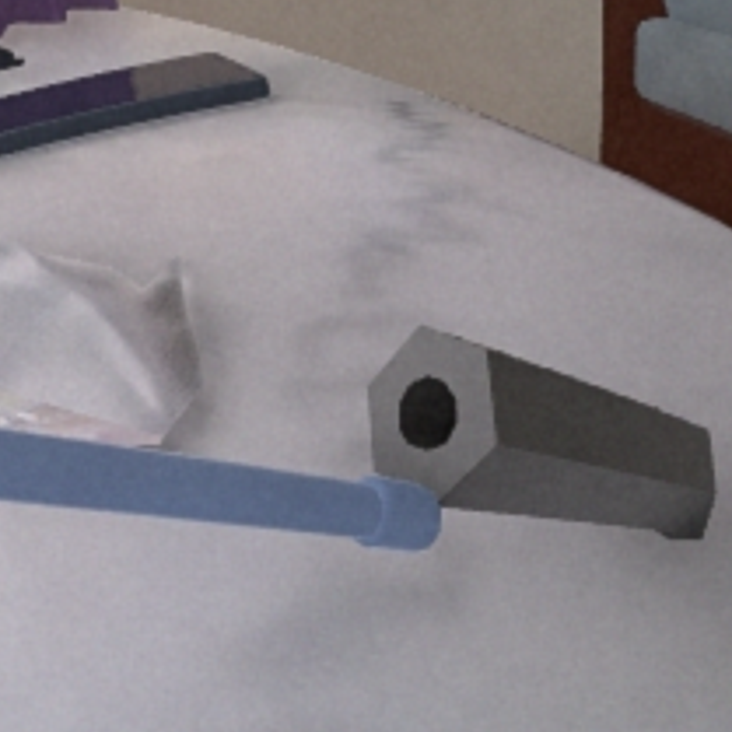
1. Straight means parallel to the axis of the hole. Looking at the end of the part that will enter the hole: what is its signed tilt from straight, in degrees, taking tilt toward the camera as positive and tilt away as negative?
5°

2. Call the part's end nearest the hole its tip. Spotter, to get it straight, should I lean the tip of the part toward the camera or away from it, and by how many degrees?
Away from the camera, 5°

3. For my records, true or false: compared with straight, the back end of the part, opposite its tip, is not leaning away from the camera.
False

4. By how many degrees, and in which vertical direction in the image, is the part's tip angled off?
3° down

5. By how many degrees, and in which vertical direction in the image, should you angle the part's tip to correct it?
3° up

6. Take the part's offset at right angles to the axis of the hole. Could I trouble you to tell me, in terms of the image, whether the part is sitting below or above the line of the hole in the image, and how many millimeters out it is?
Below, 10.7 mm

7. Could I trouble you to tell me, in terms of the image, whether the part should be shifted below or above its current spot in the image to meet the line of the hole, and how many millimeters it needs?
Above, 10.7 mm
